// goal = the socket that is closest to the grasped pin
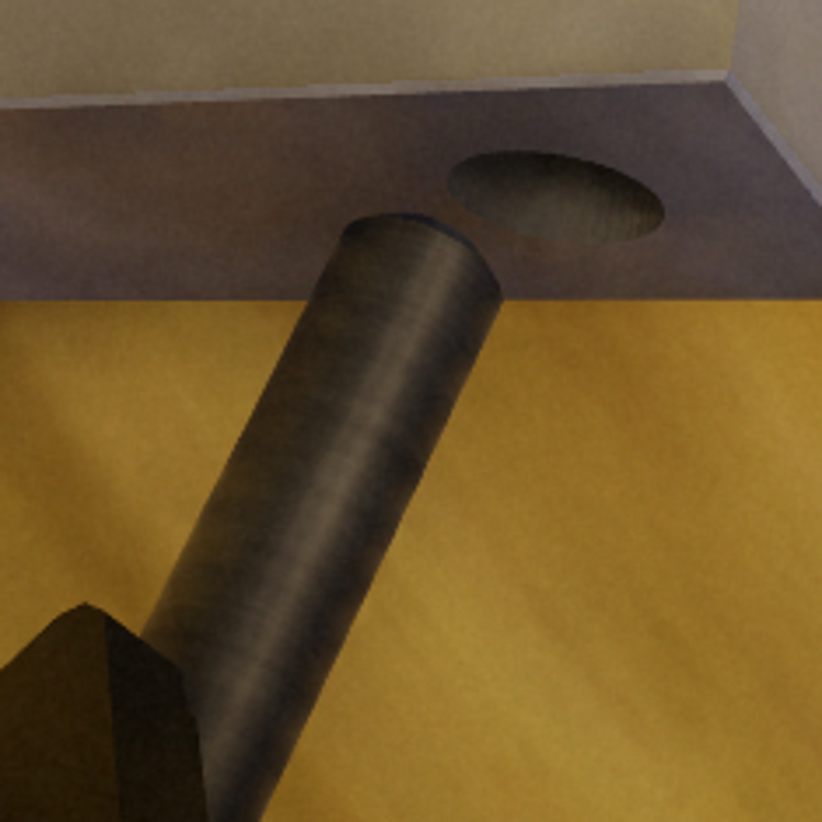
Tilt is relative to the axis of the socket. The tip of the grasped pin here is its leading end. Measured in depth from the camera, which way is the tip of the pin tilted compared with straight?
Away from the camera

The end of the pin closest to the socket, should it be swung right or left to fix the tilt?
It should be swung left.

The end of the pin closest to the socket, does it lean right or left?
It leans right.

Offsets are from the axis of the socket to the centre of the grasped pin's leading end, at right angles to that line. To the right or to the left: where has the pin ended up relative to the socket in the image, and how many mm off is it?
To the left, 6 mm
